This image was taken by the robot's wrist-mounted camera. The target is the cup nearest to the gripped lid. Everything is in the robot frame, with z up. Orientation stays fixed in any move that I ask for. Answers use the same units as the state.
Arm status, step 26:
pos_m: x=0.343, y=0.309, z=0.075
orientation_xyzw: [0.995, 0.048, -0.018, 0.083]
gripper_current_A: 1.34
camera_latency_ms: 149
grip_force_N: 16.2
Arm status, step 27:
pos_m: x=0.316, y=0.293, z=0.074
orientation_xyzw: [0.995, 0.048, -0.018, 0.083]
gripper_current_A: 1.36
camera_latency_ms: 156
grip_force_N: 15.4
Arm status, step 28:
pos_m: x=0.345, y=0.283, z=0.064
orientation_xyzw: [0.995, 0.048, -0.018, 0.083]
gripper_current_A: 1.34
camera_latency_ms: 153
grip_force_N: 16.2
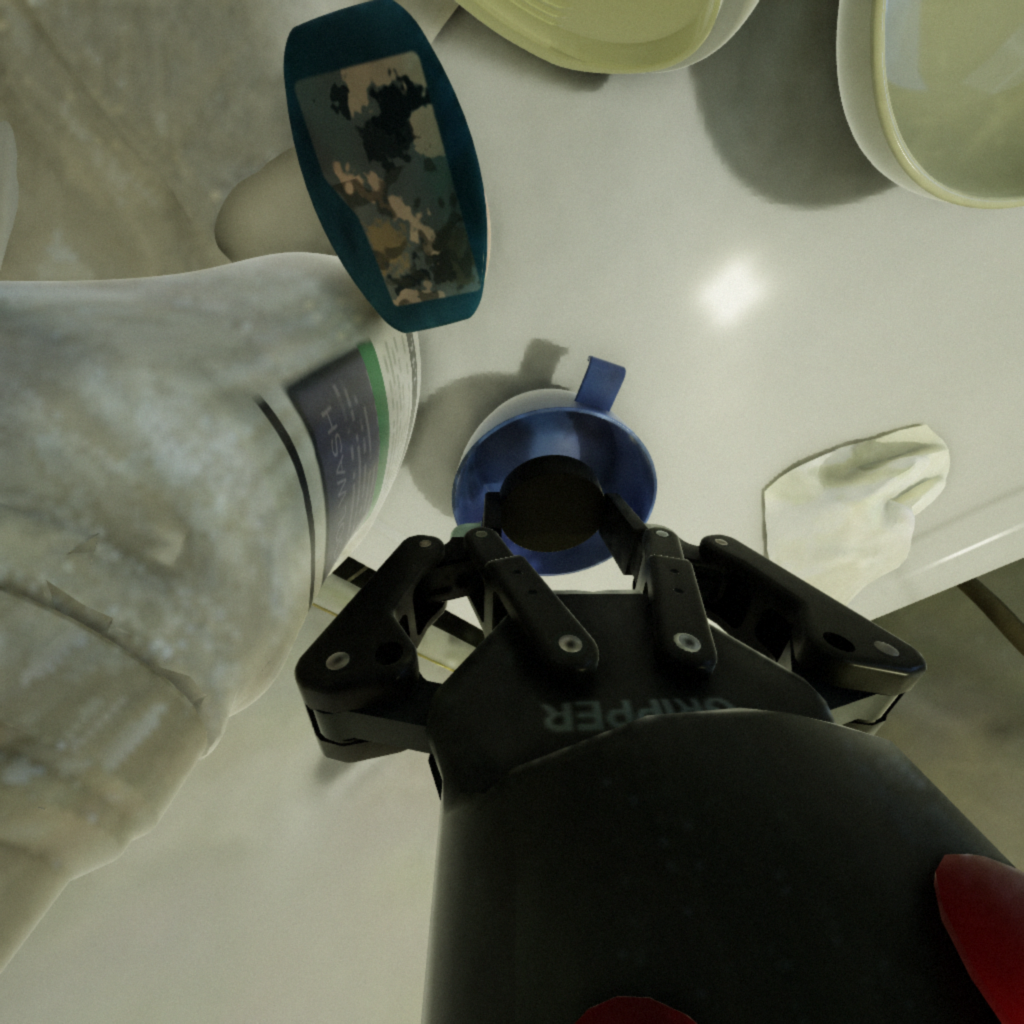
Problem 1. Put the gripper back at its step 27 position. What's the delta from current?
x=-0.029, y=0.010, z=0.010
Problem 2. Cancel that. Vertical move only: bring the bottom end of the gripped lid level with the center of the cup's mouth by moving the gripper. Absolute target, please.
x=0.345, y=0.283, z=0.057
